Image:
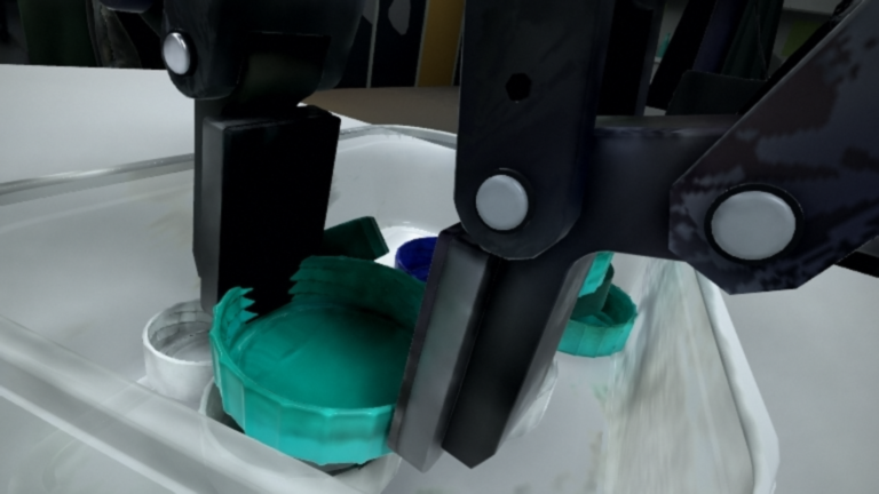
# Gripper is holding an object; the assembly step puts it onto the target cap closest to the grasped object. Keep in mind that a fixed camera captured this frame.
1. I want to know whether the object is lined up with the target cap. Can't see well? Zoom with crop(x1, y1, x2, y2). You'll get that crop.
crop(130, 74, 550, 494)
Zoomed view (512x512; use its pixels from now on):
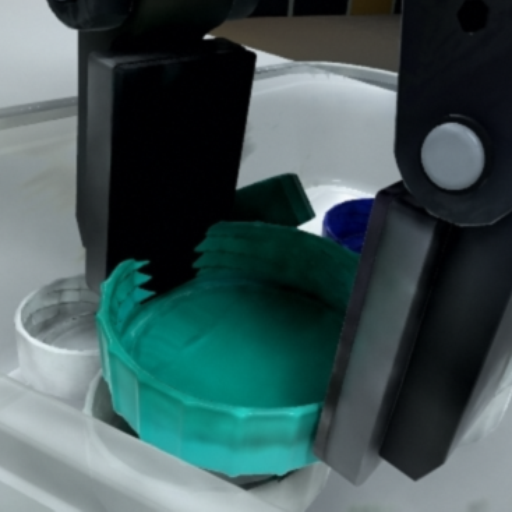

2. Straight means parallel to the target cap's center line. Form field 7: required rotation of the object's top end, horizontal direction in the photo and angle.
Left, 3°

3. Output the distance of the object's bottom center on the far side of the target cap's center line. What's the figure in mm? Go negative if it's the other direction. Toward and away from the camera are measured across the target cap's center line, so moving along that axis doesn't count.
-6.1

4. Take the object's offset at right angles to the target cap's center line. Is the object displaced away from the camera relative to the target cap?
No

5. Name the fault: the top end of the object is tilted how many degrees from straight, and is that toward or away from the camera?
6 degrees toward the camera

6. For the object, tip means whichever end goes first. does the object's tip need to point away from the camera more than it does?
no
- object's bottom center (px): (252, 362)
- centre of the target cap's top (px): (222, 389)
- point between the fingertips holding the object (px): (253, 347)
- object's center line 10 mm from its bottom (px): (261, 309)
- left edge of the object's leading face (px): (107, 352)
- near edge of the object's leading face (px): (243, 484)
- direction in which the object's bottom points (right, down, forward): [-0.22, 0.85, 0.47]
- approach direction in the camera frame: [-0.16, 0.90, 0.39]
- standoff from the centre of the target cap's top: 10.5 mm
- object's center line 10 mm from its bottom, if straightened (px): (258, 305)
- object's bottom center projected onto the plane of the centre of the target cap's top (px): (246, 417)
